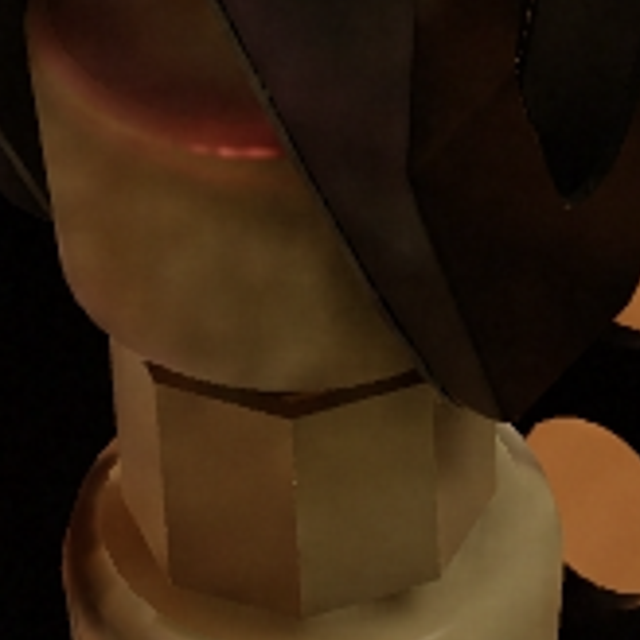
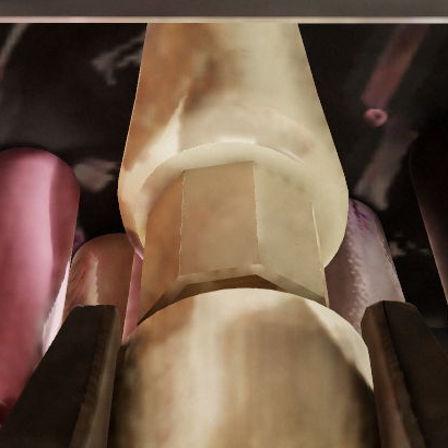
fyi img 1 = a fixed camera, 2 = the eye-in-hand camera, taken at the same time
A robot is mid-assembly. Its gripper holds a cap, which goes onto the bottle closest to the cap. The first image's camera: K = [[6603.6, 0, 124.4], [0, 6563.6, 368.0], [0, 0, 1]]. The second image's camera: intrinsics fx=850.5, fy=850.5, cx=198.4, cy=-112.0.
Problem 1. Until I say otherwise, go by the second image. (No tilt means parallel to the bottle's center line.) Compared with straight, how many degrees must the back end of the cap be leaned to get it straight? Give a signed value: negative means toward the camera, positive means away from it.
-3°
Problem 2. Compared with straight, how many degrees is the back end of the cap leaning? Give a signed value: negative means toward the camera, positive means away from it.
+3°
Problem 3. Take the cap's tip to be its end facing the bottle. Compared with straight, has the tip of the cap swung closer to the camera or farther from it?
closer
